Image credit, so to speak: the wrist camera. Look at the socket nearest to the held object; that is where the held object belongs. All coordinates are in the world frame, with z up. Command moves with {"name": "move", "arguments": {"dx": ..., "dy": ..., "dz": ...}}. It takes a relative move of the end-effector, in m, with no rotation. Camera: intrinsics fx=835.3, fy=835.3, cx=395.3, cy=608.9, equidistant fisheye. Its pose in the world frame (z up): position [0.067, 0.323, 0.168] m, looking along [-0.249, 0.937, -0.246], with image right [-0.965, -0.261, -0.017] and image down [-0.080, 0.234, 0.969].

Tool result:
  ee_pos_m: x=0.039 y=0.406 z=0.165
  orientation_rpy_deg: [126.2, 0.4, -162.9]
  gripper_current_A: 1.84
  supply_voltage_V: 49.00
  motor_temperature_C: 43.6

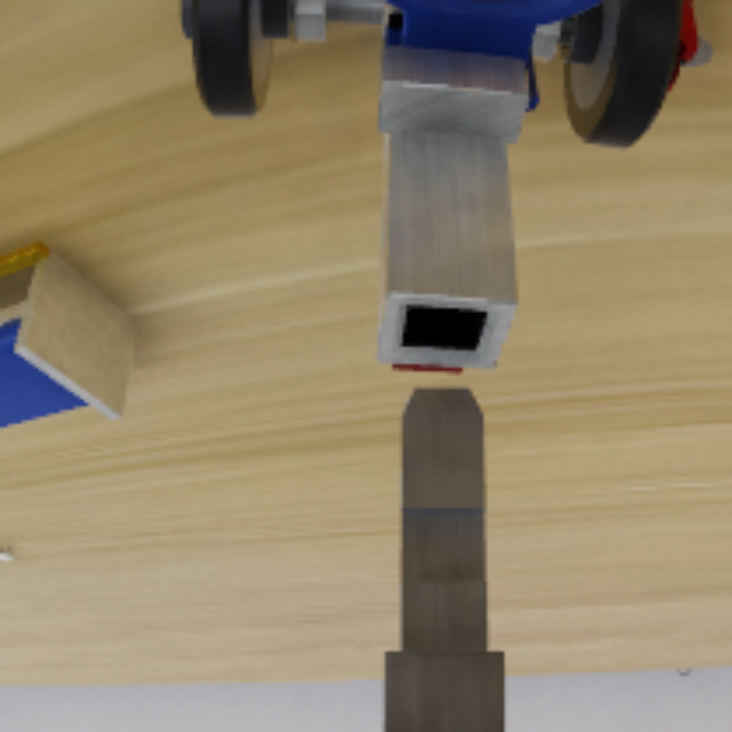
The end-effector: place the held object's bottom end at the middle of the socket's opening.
{"name": "move", "arguments": {"dx": 0.000, "dy": -0.002, "dz": -0.008}}
